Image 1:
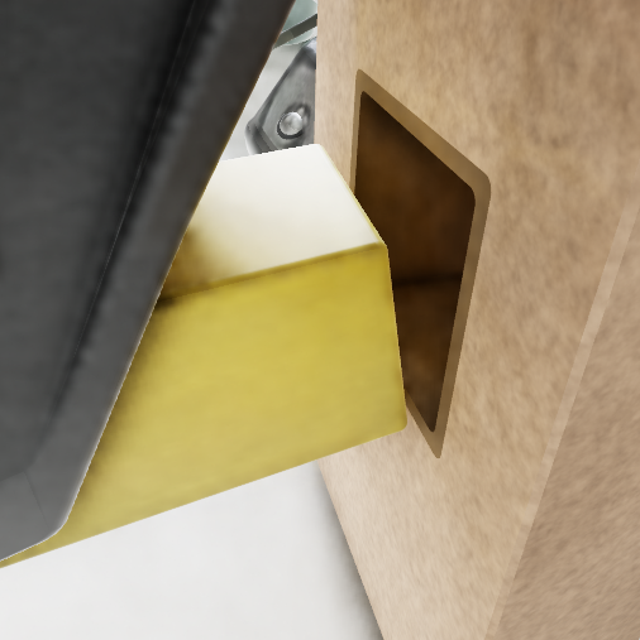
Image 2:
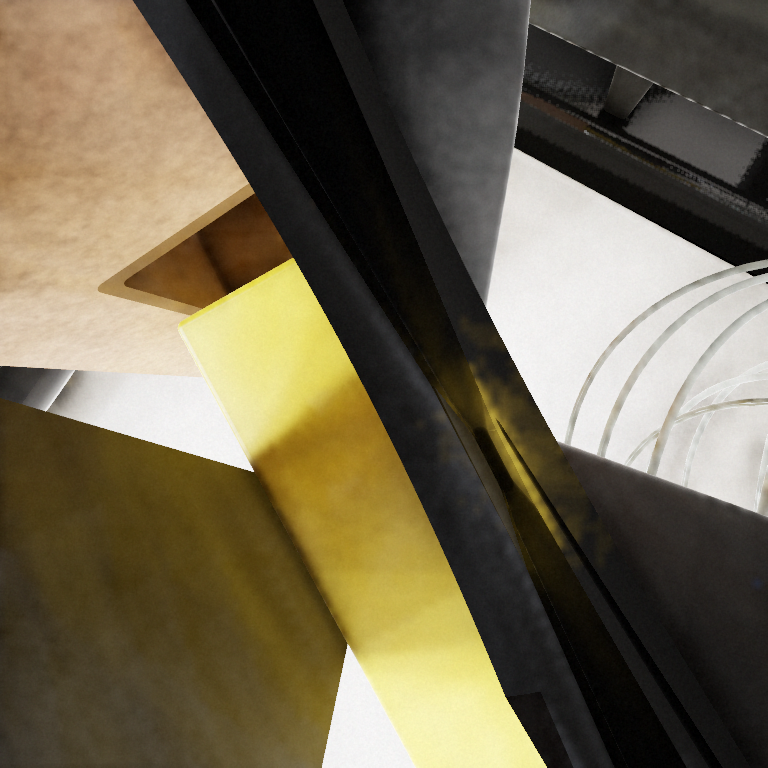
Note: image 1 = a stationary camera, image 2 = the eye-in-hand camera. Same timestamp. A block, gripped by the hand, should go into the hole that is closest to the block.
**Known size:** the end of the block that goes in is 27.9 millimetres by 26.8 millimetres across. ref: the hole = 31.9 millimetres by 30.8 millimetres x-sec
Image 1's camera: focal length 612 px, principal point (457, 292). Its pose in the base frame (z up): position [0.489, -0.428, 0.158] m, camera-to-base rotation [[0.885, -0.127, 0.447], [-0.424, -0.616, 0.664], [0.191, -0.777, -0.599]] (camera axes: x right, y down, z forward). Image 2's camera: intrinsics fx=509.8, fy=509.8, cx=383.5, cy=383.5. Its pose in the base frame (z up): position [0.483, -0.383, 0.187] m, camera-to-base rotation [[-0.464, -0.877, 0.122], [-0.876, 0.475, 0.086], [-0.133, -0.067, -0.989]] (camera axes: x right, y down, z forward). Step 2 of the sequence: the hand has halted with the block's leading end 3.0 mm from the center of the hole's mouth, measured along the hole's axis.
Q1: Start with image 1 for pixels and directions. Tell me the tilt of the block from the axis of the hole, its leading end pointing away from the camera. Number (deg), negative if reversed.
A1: -9
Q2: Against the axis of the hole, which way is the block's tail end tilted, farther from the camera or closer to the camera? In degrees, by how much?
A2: 9 degrees farther
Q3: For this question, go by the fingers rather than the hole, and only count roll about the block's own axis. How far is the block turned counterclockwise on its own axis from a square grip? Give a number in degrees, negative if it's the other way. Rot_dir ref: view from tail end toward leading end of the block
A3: 0
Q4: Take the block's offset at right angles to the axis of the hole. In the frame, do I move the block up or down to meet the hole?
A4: up
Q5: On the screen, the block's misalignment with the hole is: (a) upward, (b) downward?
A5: (b) downward
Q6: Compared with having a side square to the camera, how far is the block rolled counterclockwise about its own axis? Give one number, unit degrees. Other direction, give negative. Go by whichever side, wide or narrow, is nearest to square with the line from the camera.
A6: -36
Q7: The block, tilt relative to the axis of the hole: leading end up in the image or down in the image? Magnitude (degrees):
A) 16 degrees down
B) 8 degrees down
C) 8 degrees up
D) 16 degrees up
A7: C
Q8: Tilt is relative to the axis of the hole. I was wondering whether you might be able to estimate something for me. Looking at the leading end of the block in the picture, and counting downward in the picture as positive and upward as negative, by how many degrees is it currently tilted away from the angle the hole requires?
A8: -8°
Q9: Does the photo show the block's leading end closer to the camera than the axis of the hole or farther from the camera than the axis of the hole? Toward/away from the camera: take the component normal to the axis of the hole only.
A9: farther
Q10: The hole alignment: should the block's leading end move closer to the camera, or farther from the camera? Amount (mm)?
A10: 3.6 mm closer
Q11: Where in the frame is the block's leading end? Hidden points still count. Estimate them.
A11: (365, 281)
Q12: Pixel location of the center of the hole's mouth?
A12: (395, 254)
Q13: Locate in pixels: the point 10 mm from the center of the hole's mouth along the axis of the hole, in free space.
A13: (314, 263)
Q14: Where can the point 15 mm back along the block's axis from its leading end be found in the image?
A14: (242, 313)
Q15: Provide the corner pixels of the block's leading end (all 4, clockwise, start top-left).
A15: (322, 139), (390, 244), (410, 431), (350, 303)
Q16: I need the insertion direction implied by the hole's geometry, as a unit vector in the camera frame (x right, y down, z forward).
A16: [0.89, -0.13, 0.45]
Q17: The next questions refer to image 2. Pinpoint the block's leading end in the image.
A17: (290, 280)
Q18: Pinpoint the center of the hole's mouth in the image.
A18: (277, 250)
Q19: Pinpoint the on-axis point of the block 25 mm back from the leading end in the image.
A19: (363, 422)
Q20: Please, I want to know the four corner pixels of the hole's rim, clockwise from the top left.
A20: (119, 284), (336, 137), (392, 226), (241, 320)
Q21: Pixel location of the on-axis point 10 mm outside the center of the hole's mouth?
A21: (308, 309)
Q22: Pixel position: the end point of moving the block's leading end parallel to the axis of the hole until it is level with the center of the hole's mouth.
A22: (281, 263)
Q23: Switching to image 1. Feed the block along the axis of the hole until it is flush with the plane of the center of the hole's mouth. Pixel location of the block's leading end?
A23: (388, 278)
